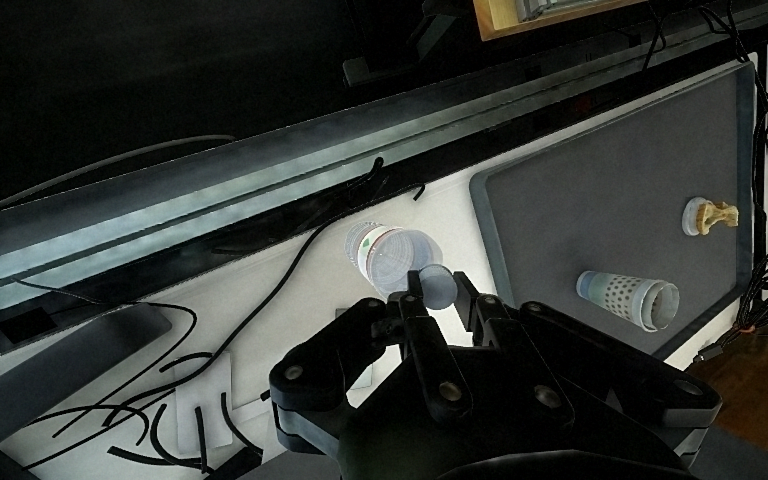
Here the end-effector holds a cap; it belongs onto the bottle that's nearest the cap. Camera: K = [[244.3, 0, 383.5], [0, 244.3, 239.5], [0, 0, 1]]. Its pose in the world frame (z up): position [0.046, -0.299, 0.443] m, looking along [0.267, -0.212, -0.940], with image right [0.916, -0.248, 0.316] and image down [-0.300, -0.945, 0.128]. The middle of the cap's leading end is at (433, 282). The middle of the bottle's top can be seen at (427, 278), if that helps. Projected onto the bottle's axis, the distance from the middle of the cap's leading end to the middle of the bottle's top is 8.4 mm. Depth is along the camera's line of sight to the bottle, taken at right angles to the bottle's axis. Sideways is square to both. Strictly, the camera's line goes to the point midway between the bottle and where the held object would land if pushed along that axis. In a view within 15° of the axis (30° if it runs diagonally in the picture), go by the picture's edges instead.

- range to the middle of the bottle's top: 18.3 cm
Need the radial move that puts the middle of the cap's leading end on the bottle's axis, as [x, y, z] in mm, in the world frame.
[-0.2, 0.0, 0.0]
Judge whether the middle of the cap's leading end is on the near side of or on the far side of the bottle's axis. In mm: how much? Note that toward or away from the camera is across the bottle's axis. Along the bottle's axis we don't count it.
far side, 0.2 mm
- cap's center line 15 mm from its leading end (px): (437, 291)
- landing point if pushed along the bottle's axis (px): (427, 278)
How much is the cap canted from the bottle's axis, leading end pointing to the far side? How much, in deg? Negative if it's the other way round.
15
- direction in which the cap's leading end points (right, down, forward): [0.04, -0.25, 0.97]
